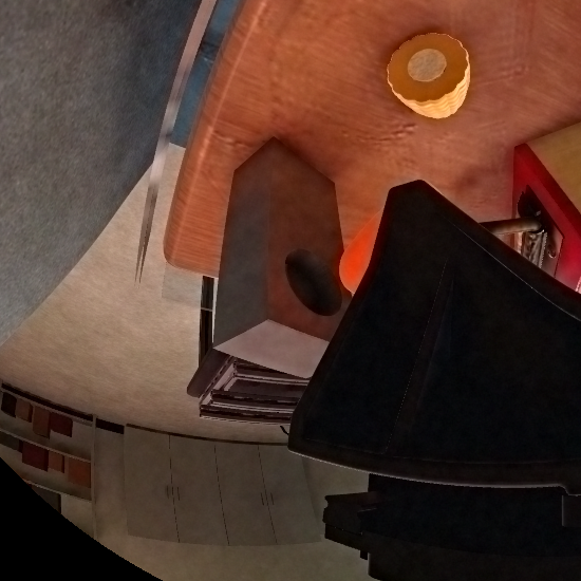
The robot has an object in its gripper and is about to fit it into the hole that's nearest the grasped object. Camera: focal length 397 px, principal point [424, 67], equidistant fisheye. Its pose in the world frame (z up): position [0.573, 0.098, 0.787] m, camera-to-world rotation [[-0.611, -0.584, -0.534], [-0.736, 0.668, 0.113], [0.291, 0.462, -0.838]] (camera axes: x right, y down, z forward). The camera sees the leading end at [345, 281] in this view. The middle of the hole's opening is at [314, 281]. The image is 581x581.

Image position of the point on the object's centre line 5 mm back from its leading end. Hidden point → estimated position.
[356, 276]
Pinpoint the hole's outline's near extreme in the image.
[293, 292]
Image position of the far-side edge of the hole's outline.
[332, 271]
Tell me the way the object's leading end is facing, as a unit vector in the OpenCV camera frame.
[-0.81, 0.58, 0.09]
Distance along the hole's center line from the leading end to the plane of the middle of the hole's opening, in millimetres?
11.7 mm
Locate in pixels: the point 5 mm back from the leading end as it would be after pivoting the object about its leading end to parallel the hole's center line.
[355, 275]
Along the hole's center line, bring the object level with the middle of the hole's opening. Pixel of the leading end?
[322, 294]
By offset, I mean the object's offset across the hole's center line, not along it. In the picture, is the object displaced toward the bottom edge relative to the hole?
Yes
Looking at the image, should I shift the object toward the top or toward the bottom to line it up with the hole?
Shift it toward the top of the image.
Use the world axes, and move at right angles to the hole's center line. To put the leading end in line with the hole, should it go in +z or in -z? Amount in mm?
-z, 4.7 mm
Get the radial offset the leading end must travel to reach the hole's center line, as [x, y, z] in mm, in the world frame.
[3.3, -0.2, -4.7]
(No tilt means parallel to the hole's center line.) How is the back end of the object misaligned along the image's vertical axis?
Tilted down
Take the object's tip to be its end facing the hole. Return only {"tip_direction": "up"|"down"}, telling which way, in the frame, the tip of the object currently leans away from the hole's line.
{"tip_direction": "up"}
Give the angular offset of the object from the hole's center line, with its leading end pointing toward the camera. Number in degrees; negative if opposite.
0
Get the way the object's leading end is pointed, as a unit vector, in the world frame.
[0.11, 0.99, -0.05]
